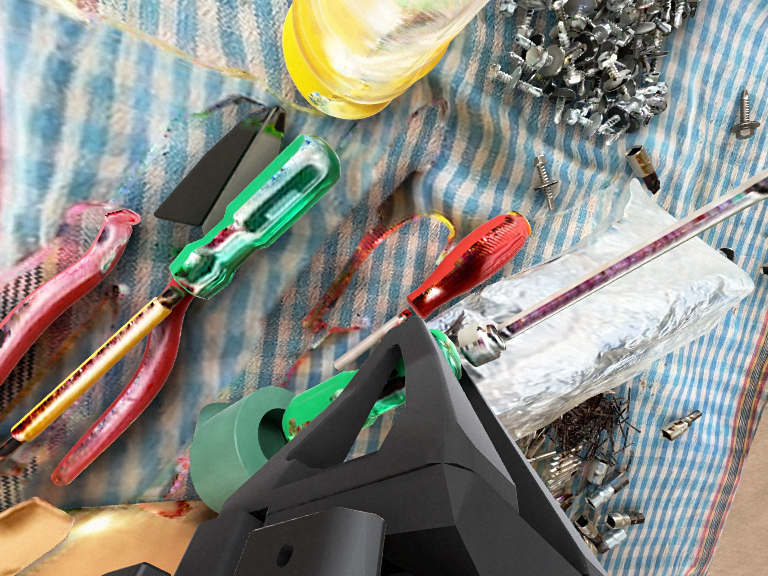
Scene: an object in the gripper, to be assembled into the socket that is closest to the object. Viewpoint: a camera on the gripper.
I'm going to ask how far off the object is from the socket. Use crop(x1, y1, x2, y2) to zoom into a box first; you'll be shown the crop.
crop(210, 300, 460, 550)
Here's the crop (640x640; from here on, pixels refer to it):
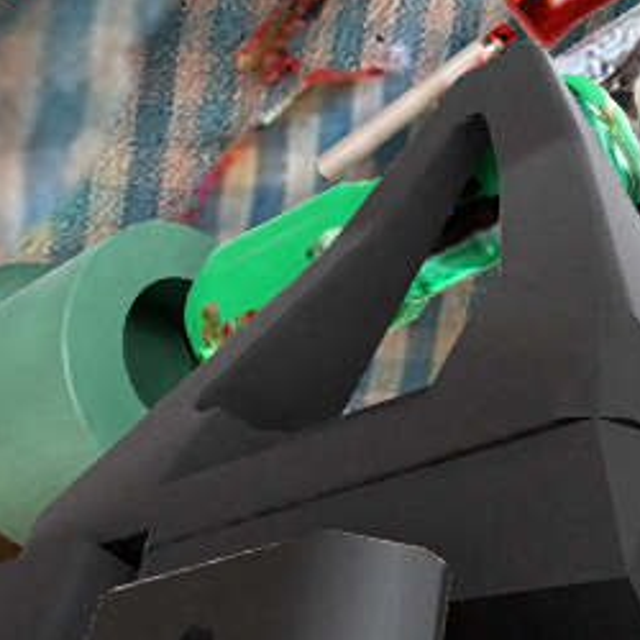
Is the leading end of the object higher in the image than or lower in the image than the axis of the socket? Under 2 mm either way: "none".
none
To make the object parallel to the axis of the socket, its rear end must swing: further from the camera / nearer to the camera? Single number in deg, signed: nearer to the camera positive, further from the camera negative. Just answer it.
-1
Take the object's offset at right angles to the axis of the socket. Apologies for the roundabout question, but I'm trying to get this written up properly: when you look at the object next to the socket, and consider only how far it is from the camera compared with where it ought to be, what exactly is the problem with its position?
It's too far from the camera
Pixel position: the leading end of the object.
(225, 328)
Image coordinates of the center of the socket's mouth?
(186, 351)
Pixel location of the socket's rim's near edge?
(129, 380)
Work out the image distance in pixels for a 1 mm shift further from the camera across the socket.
4.8
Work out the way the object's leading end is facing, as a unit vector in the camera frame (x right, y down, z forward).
[-0.75, 0.50, 0.43]
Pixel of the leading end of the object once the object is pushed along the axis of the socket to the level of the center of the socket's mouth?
(208, 337)
